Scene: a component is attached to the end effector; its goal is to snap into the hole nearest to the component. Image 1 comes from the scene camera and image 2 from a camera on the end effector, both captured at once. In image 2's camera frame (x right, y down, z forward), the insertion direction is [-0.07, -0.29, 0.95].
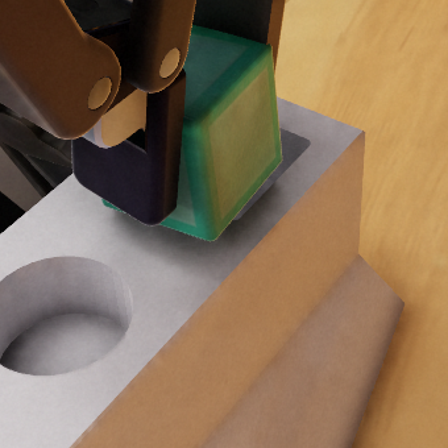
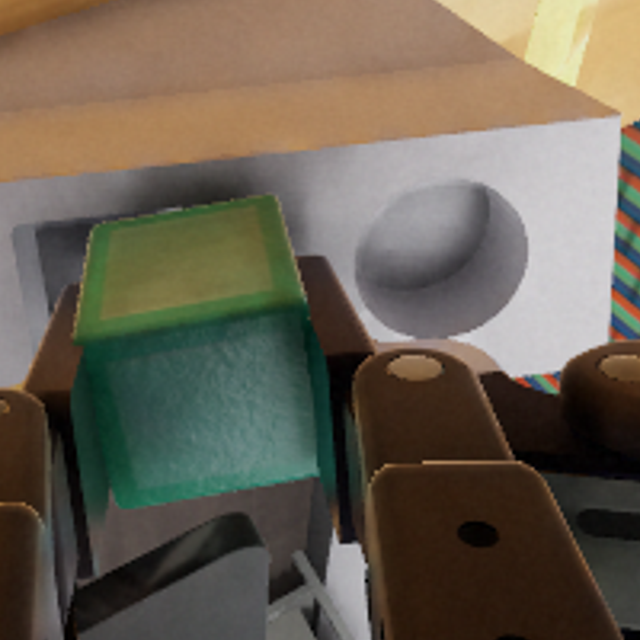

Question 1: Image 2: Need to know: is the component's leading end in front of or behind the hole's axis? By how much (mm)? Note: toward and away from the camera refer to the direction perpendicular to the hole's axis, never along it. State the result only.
in front, 4 mm
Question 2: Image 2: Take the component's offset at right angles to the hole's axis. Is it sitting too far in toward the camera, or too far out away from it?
Too far in toward the camera
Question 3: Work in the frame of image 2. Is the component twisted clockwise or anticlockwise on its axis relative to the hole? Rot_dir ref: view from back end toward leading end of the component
anticlockwise
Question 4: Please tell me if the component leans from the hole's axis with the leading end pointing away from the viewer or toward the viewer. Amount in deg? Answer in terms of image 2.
toward, 5°
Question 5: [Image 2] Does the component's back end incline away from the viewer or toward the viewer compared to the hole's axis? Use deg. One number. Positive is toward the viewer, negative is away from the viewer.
-5
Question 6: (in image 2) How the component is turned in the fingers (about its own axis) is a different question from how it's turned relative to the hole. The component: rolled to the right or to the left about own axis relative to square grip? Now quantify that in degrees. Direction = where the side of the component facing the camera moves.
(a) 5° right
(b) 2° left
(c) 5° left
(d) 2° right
c
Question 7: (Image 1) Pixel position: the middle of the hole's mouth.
(220, 156)
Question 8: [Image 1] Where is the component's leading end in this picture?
(194, 183)
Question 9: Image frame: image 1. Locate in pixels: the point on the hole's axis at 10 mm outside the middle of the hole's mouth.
(218, 120)
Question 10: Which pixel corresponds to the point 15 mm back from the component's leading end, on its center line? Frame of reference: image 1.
(184, 124)
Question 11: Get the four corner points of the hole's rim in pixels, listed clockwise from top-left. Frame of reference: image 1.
(124, 171), (207, 98), (313, 141), (235, 222)
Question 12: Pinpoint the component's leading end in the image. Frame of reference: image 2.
(198, 283)
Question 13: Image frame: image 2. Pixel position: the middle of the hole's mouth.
(118, 298)
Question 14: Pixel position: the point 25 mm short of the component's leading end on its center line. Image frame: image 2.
(205, 390)
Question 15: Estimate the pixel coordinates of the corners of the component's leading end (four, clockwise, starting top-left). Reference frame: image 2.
(88, 222), (276, 189), (299, 339), (125, 369)
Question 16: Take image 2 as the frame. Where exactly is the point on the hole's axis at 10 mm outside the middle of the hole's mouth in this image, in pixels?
(115, 331)
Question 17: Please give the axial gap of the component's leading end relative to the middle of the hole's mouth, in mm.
3 mm
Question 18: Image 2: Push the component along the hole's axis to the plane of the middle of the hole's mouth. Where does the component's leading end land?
(197, 273)
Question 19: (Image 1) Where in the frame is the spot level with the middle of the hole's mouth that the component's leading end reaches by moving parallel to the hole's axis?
(195, 195)
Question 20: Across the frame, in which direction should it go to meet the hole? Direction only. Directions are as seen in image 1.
right
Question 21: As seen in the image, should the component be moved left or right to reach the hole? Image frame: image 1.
Right
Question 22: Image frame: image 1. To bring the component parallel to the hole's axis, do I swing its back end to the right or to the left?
right
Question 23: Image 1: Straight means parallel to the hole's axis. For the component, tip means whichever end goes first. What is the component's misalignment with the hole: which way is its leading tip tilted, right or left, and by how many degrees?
Right, 3 degrees
